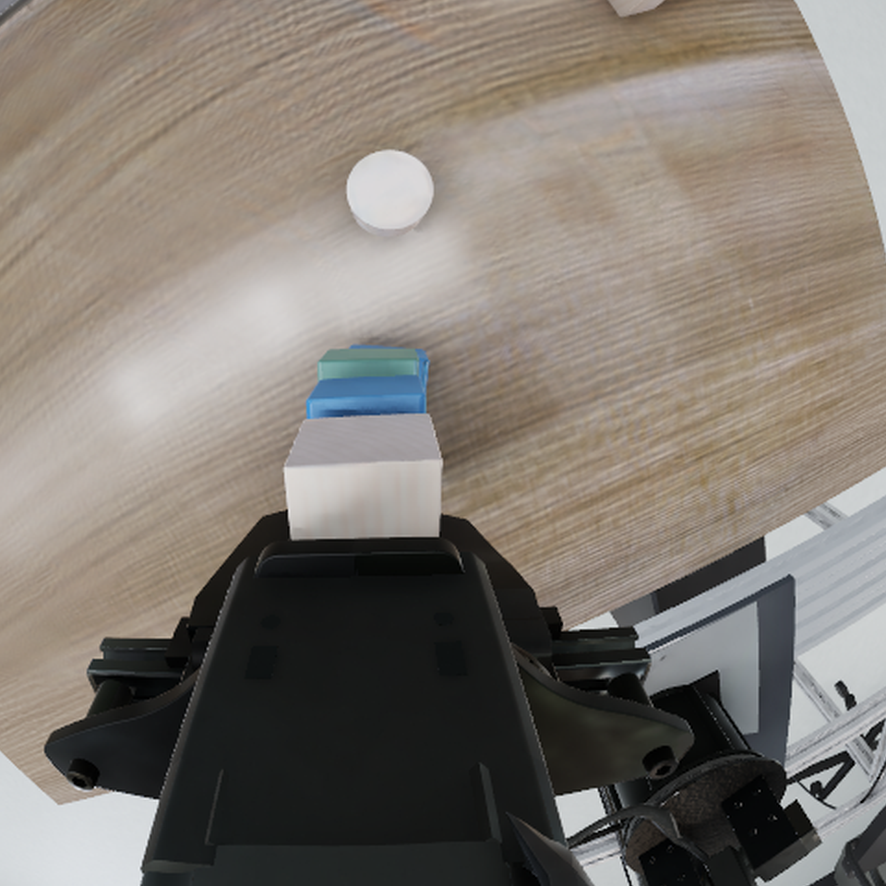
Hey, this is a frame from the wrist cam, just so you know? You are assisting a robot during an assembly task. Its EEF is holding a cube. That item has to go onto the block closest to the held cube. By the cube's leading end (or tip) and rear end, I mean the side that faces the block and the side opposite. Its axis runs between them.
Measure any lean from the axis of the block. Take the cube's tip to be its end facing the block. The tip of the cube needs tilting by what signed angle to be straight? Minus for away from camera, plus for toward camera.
-4.0°

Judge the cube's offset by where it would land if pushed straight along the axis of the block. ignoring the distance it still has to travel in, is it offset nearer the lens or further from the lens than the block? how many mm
further from the lens, 2 mm

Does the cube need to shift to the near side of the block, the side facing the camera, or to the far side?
near

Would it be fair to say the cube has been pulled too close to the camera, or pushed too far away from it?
pushed
